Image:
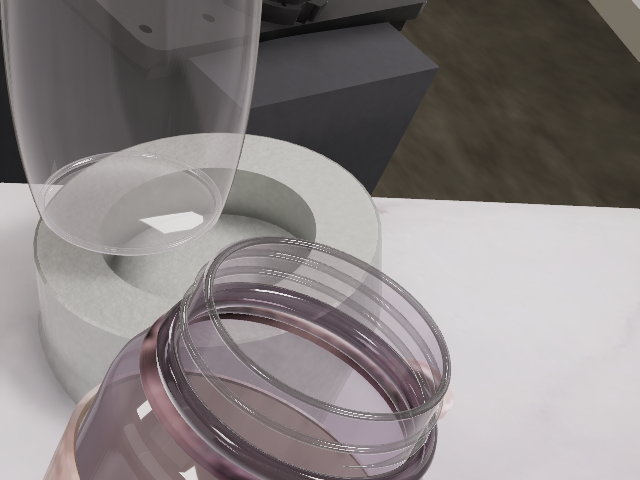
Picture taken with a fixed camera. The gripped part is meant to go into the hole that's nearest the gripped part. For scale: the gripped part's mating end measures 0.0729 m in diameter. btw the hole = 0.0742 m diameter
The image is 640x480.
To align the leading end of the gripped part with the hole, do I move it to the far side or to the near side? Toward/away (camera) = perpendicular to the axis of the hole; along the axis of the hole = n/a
Near side
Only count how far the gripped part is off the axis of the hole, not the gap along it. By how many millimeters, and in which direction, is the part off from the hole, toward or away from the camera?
8 mm away from the camera
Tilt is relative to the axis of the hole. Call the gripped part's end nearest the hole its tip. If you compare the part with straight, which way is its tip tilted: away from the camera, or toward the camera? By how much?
Toward the camera, 3.7 degrees
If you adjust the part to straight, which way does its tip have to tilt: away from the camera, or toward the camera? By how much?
Away from the camera, 3.7 degrees
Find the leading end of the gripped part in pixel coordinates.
(130, 205)
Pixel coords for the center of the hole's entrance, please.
(207, 232)
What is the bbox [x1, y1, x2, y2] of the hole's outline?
[99, 167, 315, 301]
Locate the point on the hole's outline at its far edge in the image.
(201, 168)
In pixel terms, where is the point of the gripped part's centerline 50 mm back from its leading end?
(130, 78)
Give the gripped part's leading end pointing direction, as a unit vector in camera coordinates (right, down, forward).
[-0.05, 0.83, 0.56]
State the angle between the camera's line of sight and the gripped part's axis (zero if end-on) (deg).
56.7 degrees
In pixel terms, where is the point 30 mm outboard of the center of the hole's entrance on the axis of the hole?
(203, 161)
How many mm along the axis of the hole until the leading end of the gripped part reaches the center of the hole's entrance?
8 mm
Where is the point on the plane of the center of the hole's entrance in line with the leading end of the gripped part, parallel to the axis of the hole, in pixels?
(131, 224)
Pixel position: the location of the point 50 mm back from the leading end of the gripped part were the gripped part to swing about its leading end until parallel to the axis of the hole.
(119, 84)
